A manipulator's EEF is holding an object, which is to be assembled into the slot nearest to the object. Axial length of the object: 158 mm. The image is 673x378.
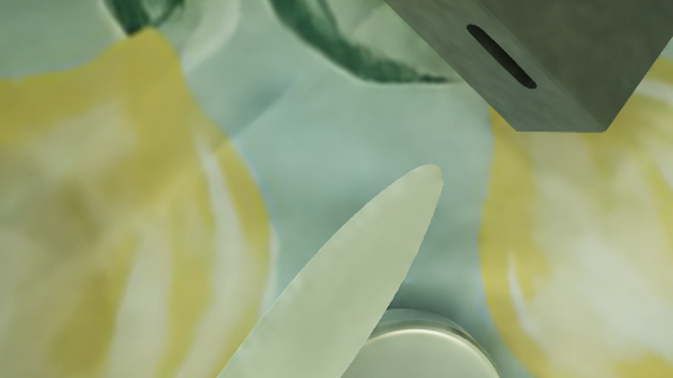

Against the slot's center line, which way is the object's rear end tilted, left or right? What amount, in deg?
0 degrees
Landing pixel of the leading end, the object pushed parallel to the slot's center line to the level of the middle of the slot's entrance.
[510, 69]
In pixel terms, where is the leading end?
[436, 167]
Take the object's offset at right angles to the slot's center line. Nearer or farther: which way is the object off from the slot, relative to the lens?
Farther
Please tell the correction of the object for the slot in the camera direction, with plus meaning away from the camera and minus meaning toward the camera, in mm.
-1.6 mm
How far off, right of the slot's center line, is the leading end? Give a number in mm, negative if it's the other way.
+2.0
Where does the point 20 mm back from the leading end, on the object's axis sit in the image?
[351, 281]
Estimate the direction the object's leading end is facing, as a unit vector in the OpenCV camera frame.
[0.53, -0.69, 0.48]
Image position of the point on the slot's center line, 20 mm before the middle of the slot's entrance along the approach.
[415, 169]
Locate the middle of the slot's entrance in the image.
[501, 57]
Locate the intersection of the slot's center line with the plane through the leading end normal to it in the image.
[426, 156]
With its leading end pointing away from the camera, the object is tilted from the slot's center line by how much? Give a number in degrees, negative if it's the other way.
+12
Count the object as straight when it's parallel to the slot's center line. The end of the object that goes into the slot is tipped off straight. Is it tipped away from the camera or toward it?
away
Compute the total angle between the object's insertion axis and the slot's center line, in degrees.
12
